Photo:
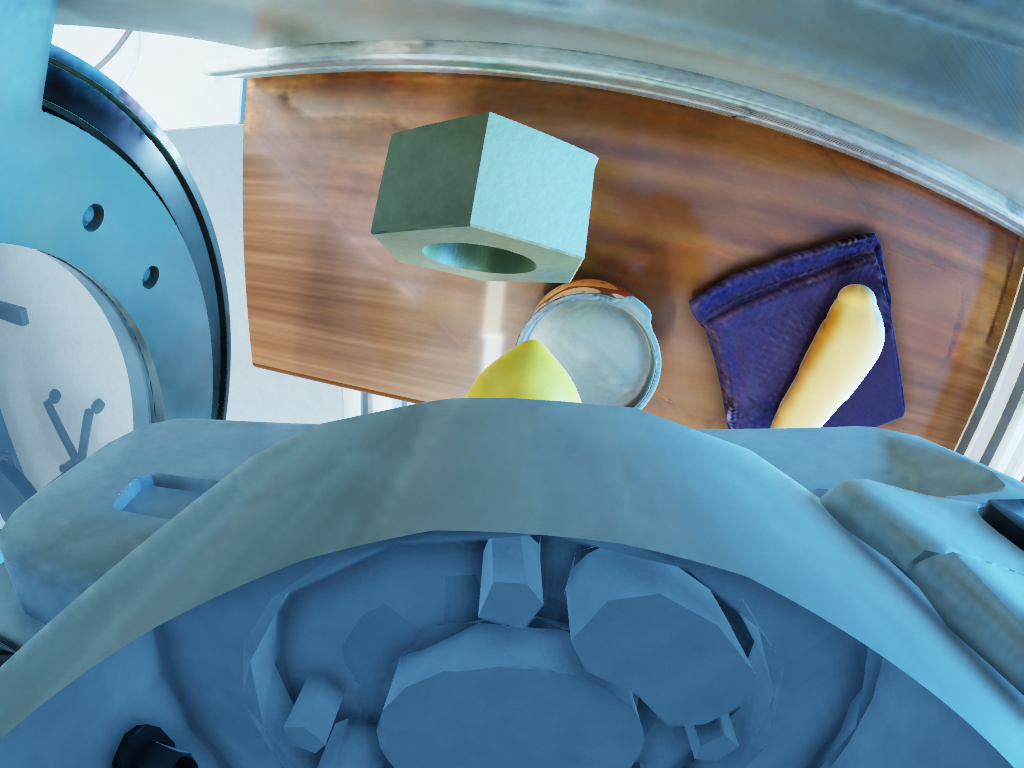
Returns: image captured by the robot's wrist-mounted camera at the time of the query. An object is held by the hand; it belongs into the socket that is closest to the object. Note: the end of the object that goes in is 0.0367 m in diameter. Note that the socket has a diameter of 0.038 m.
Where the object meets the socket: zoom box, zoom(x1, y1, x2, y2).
zoom(330, 110, 750, 530)
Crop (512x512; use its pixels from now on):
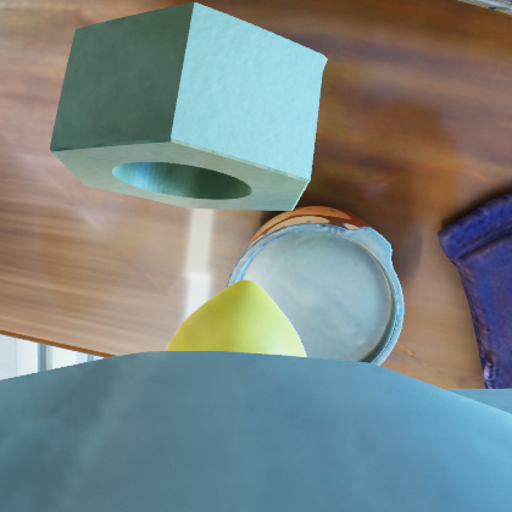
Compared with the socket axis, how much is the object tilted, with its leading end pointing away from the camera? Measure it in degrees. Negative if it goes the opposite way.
4
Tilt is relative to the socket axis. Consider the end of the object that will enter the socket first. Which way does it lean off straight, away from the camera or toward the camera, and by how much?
Away from the camera, 4°
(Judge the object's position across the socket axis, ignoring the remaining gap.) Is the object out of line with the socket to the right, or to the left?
right
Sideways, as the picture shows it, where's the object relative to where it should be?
Too far right
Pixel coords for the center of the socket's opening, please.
(181, 182)
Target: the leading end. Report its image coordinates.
(248, 280)
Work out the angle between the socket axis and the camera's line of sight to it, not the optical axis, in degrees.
77 deg
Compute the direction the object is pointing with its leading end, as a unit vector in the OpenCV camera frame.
[0.13, -0.99, 0.07]
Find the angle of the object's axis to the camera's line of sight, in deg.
81 deg
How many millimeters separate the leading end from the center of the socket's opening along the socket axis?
23.9 mm
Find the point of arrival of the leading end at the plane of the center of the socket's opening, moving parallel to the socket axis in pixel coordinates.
(259, 192)
